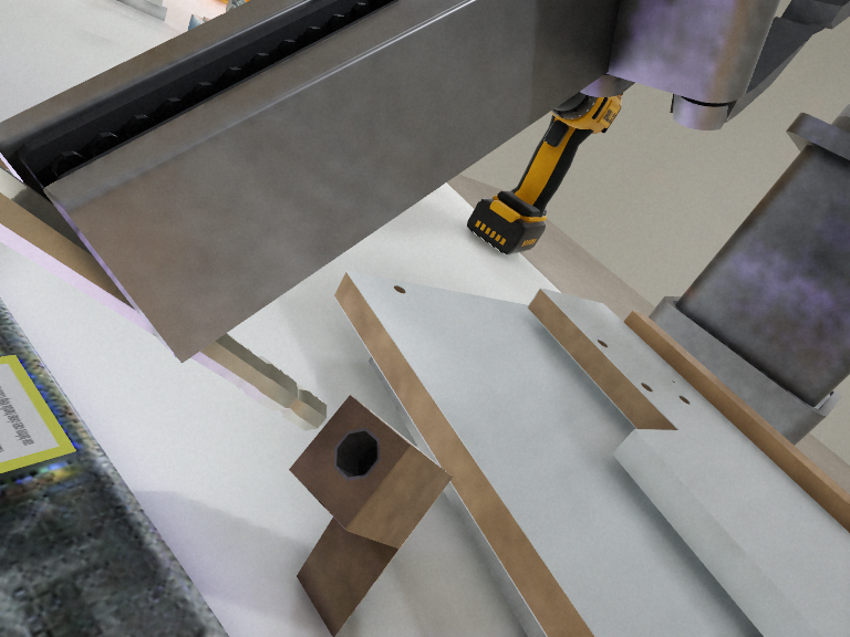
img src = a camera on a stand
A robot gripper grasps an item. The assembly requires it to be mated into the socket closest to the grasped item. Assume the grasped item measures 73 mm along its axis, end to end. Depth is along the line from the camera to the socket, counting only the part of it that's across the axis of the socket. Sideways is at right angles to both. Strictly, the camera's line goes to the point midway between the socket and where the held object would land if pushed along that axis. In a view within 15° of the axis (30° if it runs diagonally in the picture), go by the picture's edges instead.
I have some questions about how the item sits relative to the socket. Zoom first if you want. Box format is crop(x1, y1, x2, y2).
crop(150, 310, 410, 570)
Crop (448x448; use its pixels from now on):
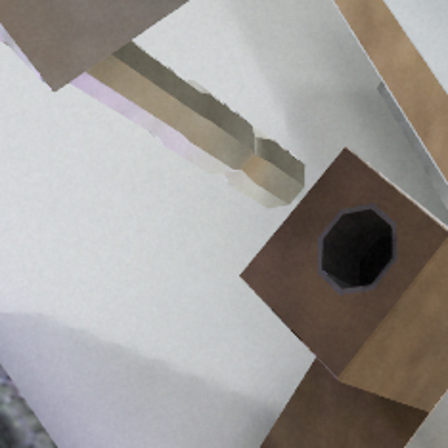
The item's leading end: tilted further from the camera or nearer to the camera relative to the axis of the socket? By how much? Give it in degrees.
Further, 5°
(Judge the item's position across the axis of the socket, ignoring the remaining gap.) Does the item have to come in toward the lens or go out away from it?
in
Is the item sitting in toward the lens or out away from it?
out
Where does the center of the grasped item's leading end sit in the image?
(279, 179)
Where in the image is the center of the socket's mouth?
(356, 248)
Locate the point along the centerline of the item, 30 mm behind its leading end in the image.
(112, 67)
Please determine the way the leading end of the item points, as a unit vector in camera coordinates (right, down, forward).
[0.27, 0.45, 0.85]
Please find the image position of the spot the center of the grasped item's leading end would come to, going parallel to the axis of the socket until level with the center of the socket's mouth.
(355, 229)
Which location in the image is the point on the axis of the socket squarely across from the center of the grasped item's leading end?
(279, 201)
